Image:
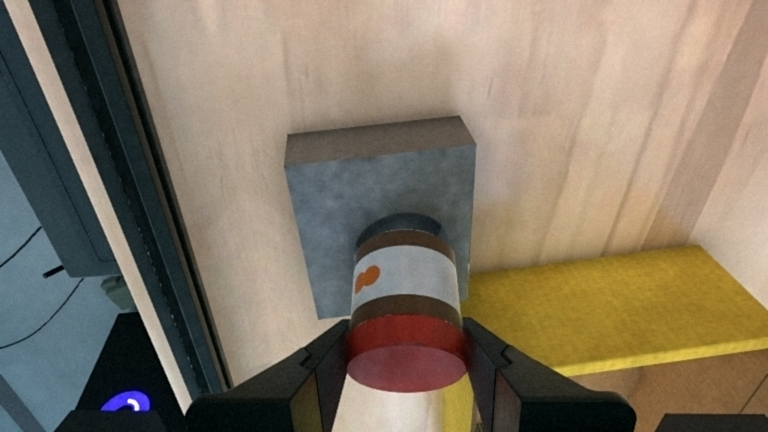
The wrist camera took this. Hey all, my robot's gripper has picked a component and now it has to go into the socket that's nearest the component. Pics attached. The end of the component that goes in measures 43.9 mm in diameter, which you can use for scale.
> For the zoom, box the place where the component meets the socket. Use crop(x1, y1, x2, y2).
crop(280, 162, 550, 432)
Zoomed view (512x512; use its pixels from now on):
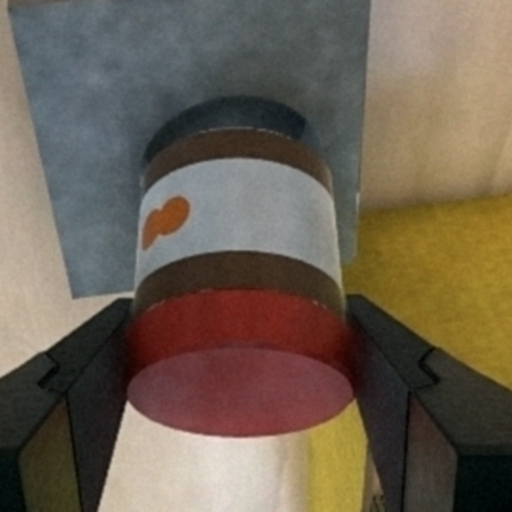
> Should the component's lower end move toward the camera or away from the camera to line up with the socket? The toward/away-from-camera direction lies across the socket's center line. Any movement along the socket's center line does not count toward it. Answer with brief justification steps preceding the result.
Leading end at (236, 180), socket at (231, 170)
Gap along the axis ≈ 7.8 mm
Pushed straight in, it lands at (231, 159)
Its miss has a component of 10.3 px toward the camera
Scale that way ≈ 3.1 px/mm
Offset = 10.3 / 3.1 = 3.3 mm
Answer: Away
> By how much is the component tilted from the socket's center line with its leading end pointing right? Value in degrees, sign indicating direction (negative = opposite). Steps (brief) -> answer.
Leading end at (236, 180)
50 mm back along its center line: (239, 387)
If it were straight, that would be at (275, 355)
The difference has a component of 43.3 px left
At about 5.17 px/mm, that's 43.3 / 5.17 = 8.4 mm
Its tail end leans asin(8.4 / 50) = 10° that way, so its leading end points right
Answer: 10
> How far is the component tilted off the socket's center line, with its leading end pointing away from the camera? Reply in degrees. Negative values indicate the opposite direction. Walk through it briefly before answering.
Leading end at (236, 180)
50 mm back along its center line: (239, 387)
If it were straight, that would be at (275, 355)
The difference has a component of 31.2 px away from the camera
At about 3.16 px/mm, that's 31.2 / 3.16 = 9.9 mm
Its tail end leans asin(9.9 / 50) = 11° that way, so its leading end points toward the camera
Answer: -11
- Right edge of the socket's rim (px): (321, 150)
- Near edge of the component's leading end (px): (220, 123)
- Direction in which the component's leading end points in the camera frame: [0.02, -0.76, 0.65]
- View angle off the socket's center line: 42°
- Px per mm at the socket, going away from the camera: 3.1
